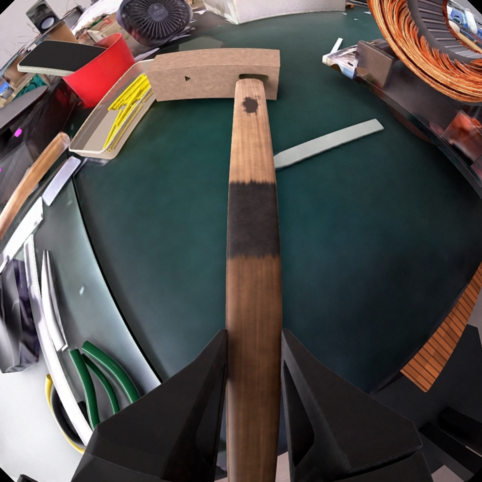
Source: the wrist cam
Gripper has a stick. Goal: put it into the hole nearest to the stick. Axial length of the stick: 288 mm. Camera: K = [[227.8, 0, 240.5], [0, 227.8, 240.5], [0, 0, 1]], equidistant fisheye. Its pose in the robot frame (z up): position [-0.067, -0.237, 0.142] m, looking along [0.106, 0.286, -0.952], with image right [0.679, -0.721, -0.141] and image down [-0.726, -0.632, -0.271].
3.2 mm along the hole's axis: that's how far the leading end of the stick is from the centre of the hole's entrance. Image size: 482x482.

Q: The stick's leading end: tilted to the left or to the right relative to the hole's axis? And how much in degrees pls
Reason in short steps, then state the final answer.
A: Leading end at [249, 79]
50 mm back along its center line: [250, 116]
If it were straight, that would be at [244, 117]
The difference has a component of 6.5 px to the right
At about 1.43 px/mm, that's 6.5 / 1.43 = 4.5 mm
Its tail end leans asin(4.5 / 50) = 5° that way, so its leading end points to the left
Final answer: left, 5°
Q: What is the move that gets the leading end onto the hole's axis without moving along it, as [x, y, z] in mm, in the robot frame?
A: [2.1, -2.7, -0.4]
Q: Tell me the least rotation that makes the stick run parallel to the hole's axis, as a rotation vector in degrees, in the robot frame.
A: [0, -1, -5]
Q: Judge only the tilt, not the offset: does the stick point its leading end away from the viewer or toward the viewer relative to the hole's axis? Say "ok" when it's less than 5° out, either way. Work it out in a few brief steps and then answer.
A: Leading end at [249, 79]
50 mm back along its center line: [250, 116]
If it were straight, that would be at [244, 117]
The difference has a component of 1.6 px toward the viewer
At about 0.99 px/mm, that's 1.6 / 0.99 = 1.6 mm
Its tail end leans asin(1.6 / 50) = 2° that way, so its leading end points away from the viewer
Final answer: ok
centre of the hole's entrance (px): [253, 77]
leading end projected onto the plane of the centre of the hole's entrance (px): [249, 77]
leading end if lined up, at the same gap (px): [253, 79]
